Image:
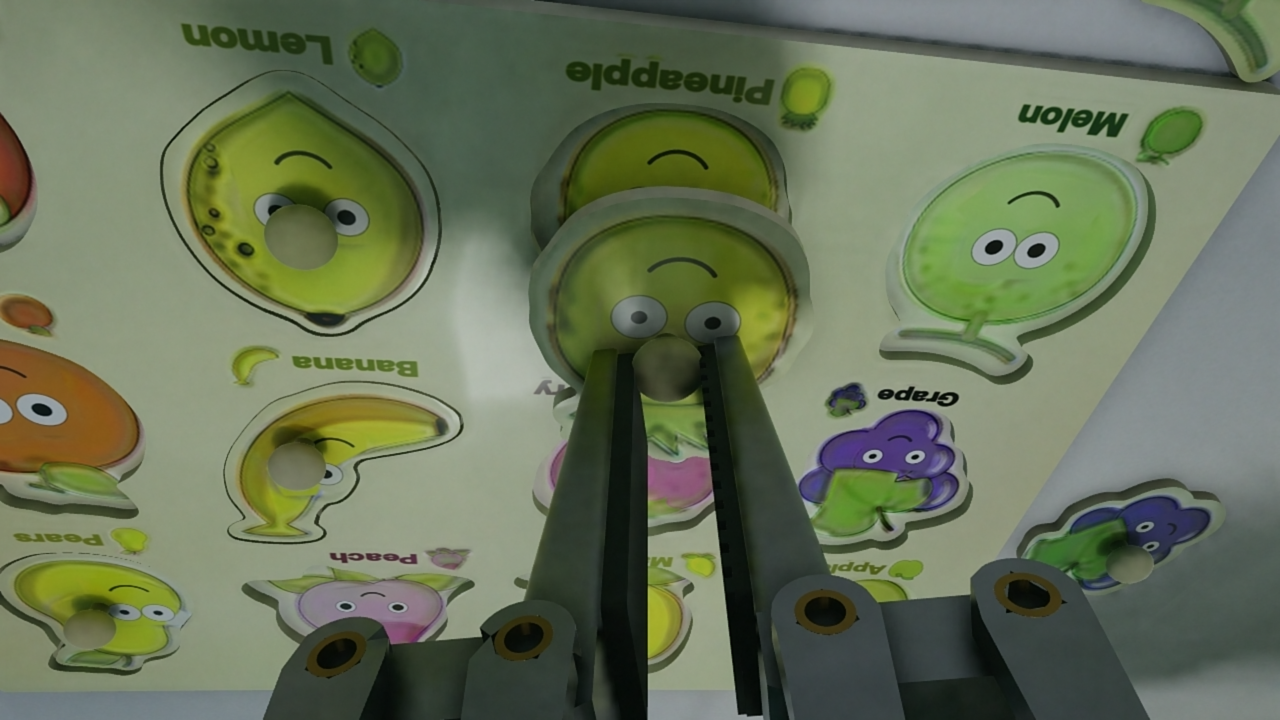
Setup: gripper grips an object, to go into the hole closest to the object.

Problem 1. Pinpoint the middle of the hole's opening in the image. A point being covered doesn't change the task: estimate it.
(657, 254)

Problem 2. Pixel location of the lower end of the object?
(668, 336)

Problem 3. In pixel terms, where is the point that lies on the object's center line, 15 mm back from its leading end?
(671, 394)

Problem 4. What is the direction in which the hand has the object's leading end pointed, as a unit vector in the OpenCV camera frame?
[-0.01, -0.68, 0.73]

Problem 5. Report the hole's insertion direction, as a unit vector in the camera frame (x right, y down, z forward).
[-0.06, -0.66, 0.75]

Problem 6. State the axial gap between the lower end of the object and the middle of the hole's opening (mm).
23 mm

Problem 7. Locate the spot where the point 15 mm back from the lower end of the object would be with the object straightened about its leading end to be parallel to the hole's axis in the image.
(675, 393)

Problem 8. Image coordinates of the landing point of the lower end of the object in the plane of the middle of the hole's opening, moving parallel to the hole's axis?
(659, 263)

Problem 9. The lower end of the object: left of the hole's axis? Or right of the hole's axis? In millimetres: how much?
0 mm

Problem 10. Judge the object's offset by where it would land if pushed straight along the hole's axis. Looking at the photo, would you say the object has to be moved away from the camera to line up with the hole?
No

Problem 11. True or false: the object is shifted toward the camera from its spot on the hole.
False

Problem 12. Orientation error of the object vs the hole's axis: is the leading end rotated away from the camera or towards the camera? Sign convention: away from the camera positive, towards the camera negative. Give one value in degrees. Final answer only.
-1

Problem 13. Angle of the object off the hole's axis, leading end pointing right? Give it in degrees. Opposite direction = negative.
+3

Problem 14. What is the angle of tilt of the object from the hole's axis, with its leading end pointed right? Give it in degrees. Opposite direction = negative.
+3
